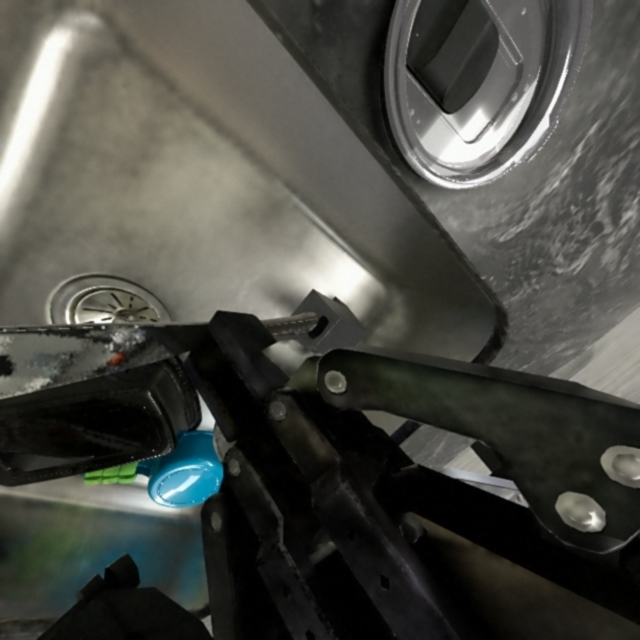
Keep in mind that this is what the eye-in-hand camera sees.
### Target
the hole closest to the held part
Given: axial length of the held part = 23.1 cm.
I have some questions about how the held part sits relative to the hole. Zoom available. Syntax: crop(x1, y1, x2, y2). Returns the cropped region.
crop(230, 250, 360, 380)
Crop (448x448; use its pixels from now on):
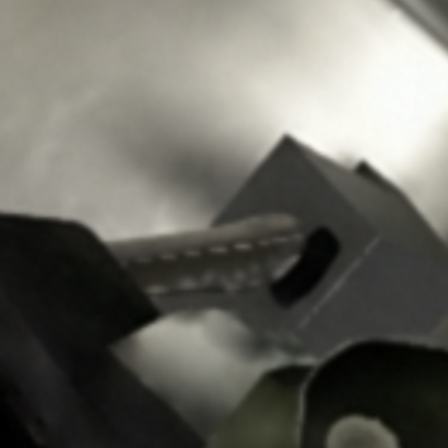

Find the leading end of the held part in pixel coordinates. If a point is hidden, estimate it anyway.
(284, 251)

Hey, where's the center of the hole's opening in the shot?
(304, 268)

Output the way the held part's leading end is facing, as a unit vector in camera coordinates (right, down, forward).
[0.31, -0.03, 0.95]

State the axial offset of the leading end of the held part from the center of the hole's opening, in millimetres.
12.2 mm

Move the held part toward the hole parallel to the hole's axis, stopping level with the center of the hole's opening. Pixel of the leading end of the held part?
(312, 261)

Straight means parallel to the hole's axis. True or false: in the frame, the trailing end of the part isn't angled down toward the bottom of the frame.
False

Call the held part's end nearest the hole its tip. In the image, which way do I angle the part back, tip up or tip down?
Tip down

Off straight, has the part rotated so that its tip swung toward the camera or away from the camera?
Away from the camera
